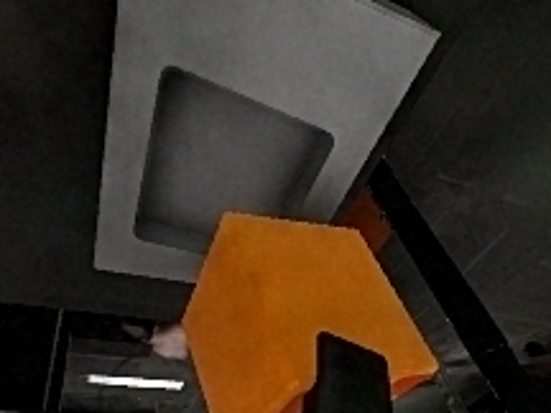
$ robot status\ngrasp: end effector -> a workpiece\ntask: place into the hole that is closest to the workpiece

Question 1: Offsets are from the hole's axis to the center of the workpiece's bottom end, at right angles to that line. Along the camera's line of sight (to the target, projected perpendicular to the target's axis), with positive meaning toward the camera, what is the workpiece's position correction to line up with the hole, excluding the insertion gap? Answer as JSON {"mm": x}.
{"mm": 28.5}
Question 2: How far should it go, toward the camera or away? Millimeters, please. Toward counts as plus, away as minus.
+28.5 mm
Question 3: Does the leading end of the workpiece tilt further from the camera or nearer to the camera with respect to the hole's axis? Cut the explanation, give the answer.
nearer
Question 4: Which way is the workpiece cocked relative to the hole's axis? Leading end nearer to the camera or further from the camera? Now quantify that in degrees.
11 degrees nearer
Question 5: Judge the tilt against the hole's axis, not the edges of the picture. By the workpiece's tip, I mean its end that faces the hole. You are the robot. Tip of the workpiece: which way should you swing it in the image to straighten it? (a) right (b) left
a
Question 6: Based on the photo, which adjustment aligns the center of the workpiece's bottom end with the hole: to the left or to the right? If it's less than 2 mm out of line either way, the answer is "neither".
left
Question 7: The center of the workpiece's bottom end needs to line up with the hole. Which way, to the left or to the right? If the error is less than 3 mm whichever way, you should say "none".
left
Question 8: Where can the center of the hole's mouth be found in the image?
(228, 190)
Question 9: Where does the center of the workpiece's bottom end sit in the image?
(264, 275)
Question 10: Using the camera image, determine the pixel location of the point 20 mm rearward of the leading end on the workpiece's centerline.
(283, 320)
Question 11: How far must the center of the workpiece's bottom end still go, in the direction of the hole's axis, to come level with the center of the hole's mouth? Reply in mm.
15.1 mm
